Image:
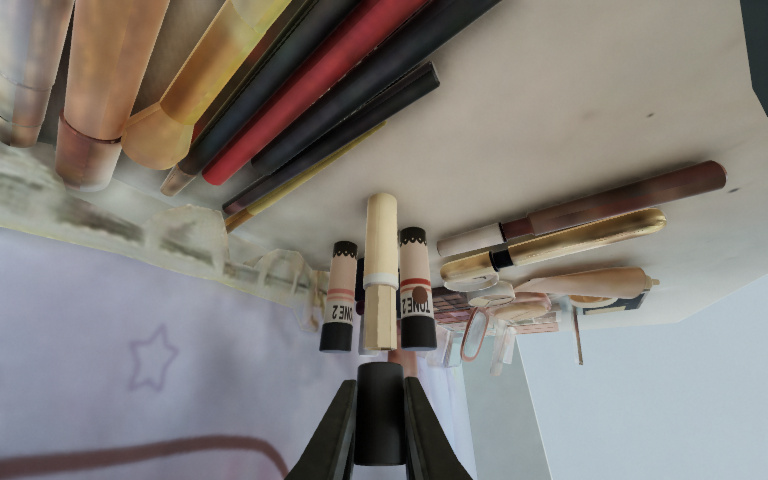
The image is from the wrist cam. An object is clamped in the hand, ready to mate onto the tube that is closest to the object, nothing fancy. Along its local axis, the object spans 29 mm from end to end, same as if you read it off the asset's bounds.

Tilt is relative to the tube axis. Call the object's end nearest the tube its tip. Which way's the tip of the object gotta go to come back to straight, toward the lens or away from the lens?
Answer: Toward

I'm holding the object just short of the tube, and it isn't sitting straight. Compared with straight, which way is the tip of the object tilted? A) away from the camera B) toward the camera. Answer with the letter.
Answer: A
